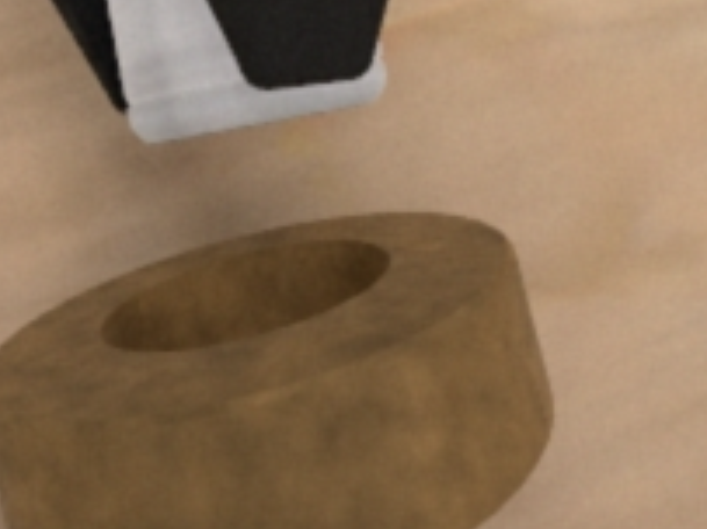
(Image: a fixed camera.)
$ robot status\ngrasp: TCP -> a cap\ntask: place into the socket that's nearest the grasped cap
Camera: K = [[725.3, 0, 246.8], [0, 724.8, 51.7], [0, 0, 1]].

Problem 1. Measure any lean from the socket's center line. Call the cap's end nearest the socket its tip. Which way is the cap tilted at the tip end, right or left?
Left
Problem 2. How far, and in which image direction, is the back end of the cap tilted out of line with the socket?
3° to the right
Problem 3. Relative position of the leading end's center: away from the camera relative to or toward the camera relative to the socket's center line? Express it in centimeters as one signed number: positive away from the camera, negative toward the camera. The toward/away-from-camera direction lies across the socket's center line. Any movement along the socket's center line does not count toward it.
0.44
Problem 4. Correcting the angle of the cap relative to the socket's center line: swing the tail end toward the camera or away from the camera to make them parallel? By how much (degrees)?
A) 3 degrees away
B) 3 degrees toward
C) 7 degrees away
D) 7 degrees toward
B
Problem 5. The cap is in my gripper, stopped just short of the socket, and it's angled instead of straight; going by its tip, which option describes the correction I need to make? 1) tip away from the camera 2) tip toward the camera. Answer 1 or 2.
1
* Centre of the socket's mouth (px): (245, 287)
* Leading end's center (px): (262, 122)
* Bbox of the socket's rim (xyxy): [100, 240, 390, 351]
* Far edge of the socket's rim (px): (242, 254)
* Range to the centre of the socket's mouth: 9.0 cm
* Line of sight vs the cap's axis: 89 degrees
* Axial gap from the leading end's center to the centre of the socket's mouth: 1.81 cm
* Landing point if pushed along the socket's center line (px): (296, 264)
